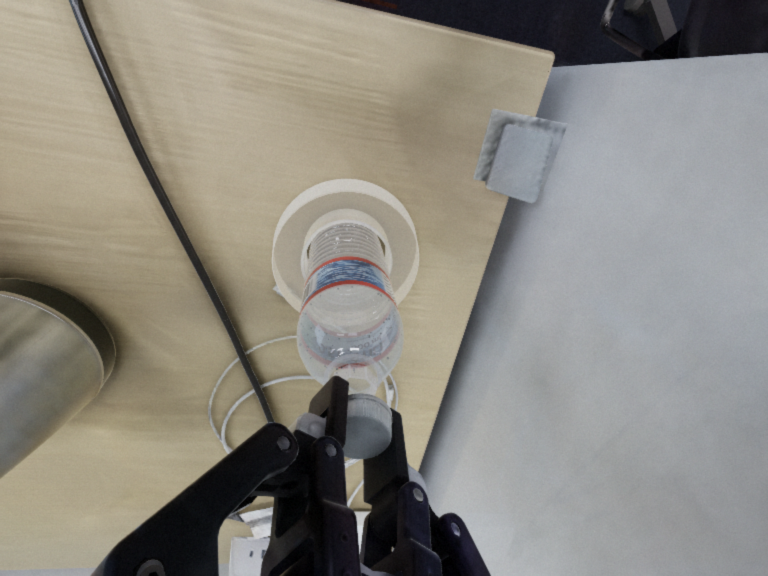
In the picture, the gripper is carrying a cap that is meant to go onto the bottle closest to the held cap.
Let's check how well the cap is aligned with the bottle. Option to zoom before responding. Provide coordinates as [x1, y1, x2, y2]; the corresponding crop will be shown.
[280, 320, 420, 460]
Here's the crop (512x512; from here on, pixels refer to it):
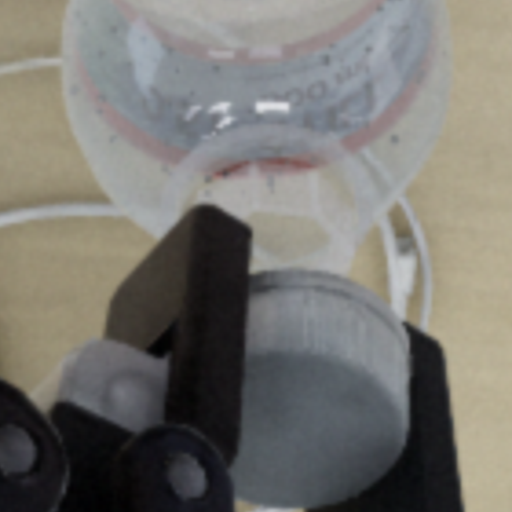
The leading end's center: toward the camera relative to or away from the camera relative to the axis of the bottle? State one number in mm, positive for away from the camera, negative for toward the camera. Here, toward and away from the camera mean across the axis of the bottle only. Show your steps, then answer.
Leading end at (293, 353), bottle at (270, 267)
Gap along the axis ≈ 18.3 mm
Pushed straight on, it lands at (286, 248)
Its miss has a component of 17.1 px toward the camera
Scale that way ≈ 5.49 px/mm
Offset = 17.1 / 5.49 = 3.1 mm
Answer: -3.1
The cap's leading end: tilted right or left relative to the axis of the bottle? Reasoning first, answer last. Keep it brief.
Leading end at (293, 353)
10 mm back along its center line: (291, 419)
If it were straight, that would be at (298, 420)
The difference has a component of 7.2 px left
At about 8.57 px/mm, that's 7.2 / 8.57 = 0.8 mm
Its back end leans asin(0.8 / 10) = 5° that way, so its leading end points right
Answer: right
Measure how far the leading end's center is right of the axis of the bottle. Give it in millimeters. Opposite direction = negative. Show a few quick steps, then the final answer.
Leading end at (293, 353), bottle at (270, 267)
Gap along the axis ≈ 18.3 mm
Pushed straight on, it lands at (286, 248)
Its miss has a component of 17.1 px right
Scale that way ≈ 7.4 px/mm
Offset = 17.1 / 7.4 = 2.3 mm
Answer: 2.3
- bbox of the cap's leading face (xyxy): [177, 267, 408, 434]
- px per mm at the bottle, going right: 7.4
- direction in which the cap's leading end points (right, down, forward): [-0.03, -0.47, 0.88]
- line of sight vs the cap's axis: 47°
